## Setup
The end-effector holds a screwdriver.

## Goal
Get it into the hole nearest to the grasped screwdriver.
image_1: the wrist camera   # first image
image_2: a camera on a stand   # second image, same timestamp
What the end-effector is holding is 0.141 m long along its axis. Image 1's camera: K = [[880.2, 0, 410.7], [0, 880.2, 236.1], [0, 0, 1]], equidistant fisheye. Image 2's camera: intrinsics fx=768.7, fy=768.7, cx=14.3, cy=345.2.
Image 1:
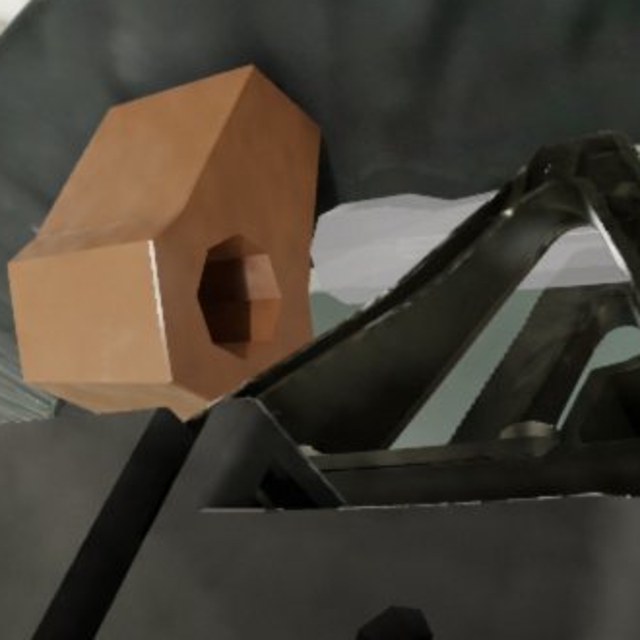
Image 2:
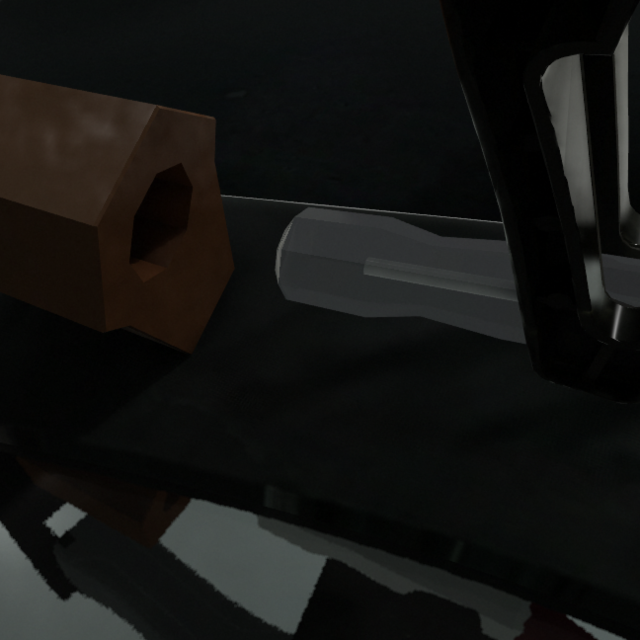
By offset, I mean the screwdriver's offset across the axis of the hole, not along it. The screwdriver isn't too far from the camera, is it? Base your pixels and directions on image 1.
No, it isn't.

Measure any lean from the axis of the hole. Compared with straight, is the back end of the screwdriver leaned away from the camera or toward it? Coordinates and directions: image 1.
Toward the camera

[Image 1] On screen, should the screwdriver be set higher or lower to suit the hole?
lower

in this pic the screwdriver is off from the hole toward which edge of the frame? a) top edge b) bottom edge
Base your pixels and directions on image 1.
a
